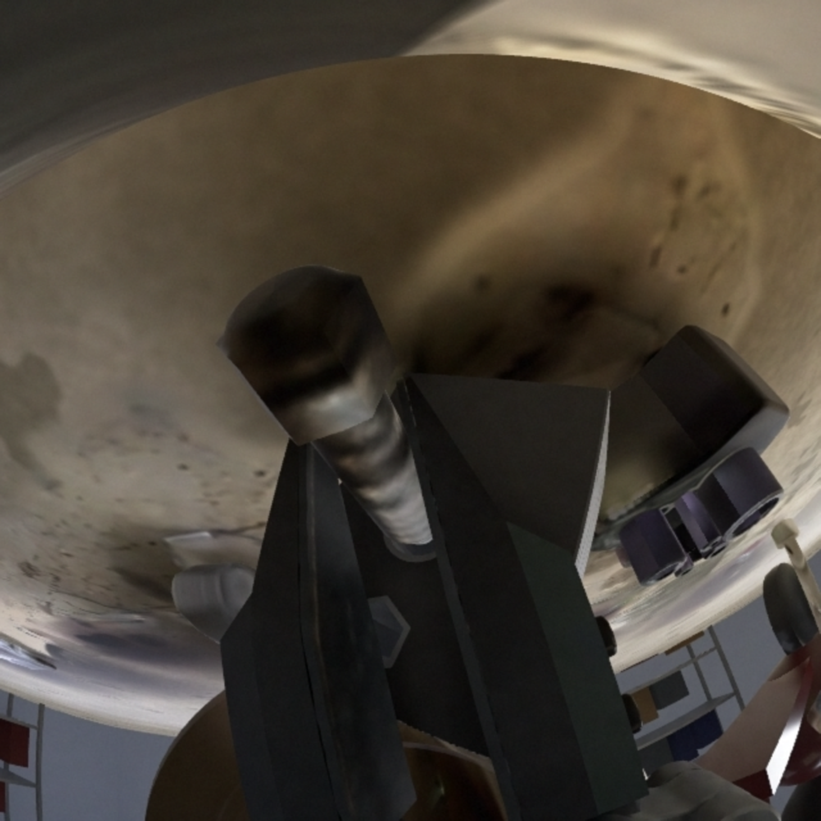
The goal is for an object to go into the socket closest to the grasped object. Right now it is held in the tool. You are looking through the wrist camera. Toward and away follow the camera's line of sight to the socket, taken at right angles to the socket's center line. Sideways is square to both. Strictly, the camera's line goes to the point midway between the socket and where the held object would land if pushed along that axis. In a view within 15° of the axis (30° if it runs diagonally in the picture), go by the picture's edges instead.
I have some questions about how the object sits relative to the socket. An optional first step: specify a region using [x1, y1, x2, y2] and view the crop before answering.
[290, 370, 530, 610]
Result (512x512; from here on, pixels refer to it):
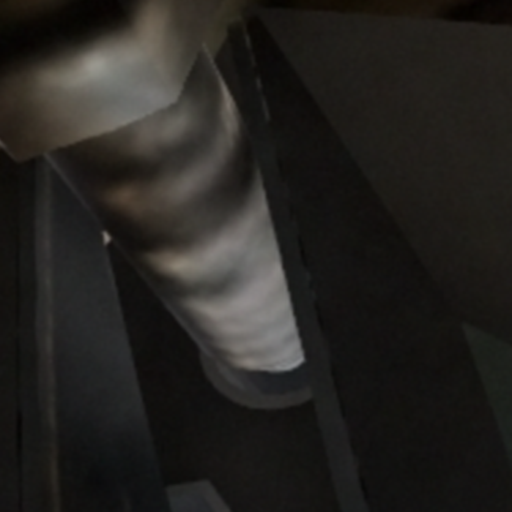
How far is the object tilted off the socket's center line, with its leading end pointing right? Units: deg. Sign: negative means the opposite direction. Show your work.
Leading end at [284, 344]
30 mm back along its center line: [153, 145]
If it were straight, that would be at [142, 150]
The difference has a component of 11.7 px right
At about 15.29 px/mm, that's 11.7 / 15.29 = 0.8 mm
Its rear end leans asin(0.8 / 30) = 2° that way, so its leading end points left
=> -2
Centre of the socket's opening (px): [279, 328]
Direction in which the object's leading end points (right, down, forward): [0.31, 0.66, 0.69]
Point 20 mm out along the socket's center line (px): [198, 216]
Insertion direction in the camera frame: [0.33, 0.65, 0.69]
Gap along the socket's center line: 1.6 mm
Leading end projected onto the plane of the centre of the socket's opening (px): [289, 351]
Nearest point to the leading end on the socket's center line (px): [273, 321]
